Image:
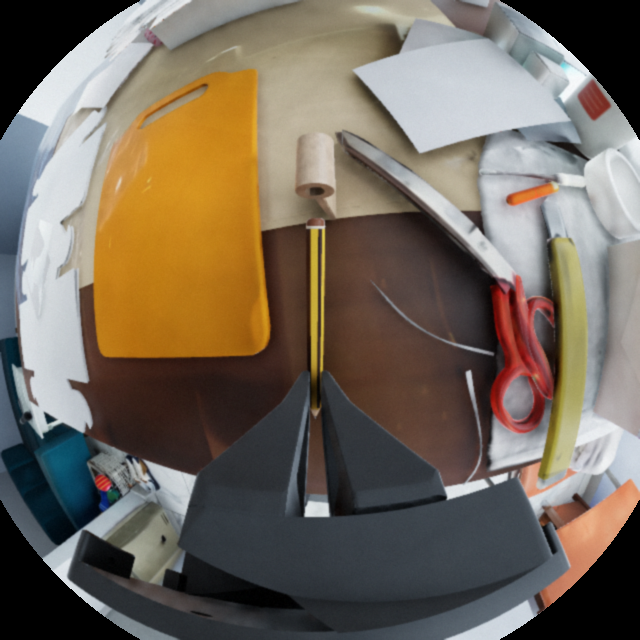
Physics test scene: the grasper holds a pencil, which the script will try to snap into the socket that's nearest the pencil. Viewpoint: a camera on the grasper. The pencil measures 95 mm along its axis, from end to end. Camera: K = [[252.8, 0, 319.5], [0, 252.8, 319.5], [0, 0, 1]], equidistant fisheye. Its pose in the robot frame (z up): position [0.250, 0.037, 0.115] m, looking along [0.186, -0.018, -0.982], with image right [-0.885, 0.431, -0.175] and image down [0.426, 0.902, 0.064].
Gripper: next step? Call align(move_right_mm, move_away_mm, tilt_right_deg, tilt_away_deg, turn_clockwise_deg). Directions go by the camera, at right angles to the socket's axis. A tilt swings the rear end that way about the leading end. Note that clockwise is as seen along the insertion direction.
align(-0.3, 5.0, 0, -19, 0)
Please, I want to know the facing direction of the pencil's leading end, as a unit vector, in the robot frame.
[-0.47, -0.82, 0.32]
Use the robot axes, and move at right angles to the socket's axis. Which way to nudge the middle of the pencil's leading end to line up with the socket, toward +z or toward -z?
-z
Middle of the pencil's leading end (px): (315, 217)
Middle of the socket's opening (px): (314, 191)
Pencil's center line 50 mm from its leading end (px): (315, 342)
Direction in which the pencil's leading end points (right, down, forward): [0.01, -0.92, -0.39]
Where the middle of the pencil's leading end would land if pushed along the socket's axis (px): (315, 186)
